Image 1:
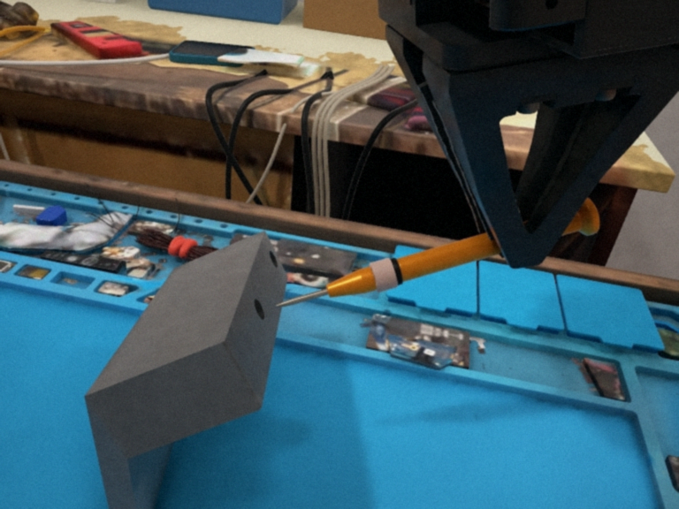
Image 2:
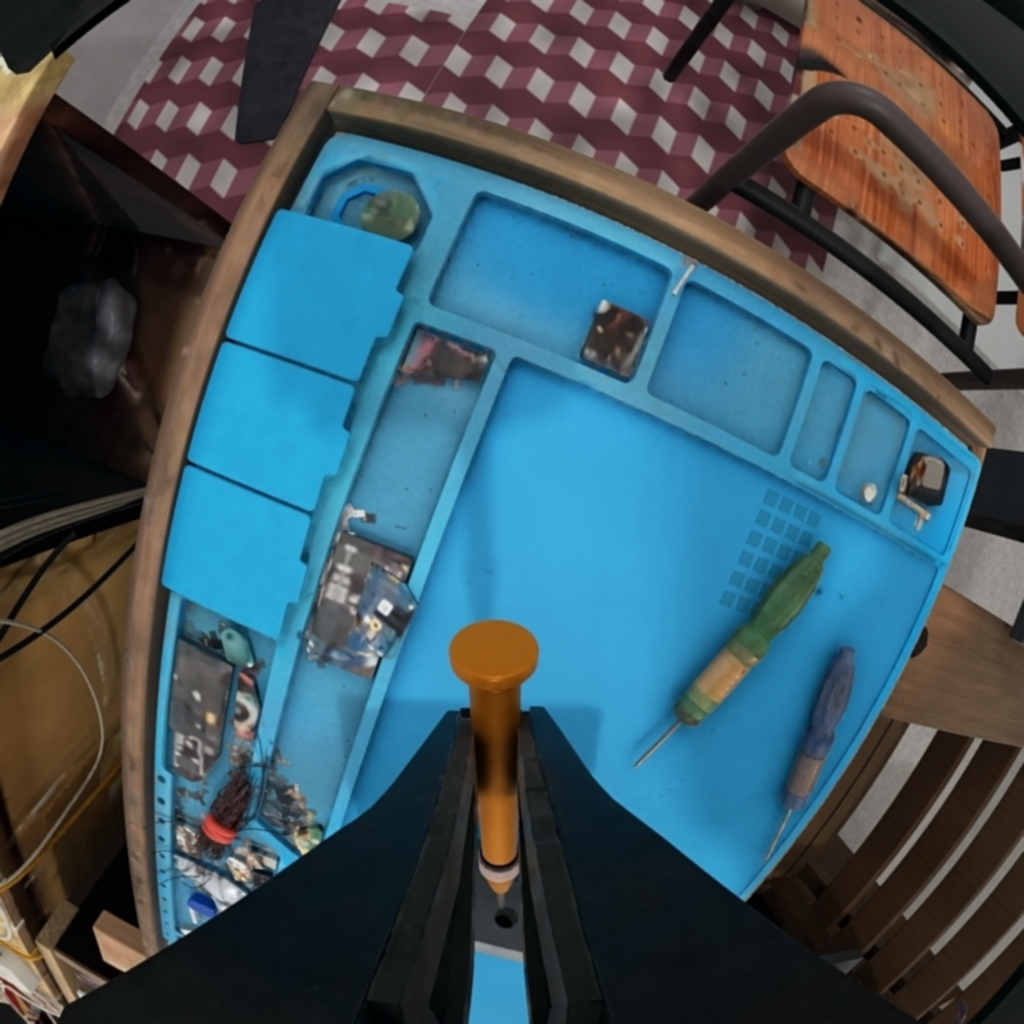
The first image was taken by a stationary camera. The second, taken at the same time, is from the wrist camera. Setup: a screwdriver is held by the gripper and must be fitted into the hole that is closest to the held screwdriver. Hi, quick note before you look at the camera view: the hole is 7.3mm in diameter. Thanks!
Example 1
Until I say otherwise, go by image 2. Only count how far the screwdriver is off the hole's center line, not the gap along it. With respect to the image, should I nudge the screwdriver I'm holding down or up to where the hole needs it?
down
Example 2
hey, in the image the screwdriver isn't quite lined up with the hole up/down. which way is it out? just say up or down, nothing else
up
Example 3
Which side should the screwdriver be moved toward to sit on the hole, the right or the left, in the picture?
right
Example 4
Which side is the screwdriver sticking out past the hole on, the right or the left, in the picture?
left
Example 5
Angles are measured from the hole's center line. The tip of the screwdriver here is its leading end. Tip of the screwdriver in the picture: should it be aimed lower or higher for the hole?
higher
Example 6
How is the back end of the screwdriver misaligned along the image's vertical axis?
Tilted up
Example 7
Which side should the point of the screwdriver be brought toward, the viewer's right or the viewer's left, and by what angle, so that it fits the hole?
The viewer's left, 5°
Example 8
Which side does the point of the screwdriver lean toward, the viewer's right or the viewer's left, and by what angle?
The viewer's right, 5°
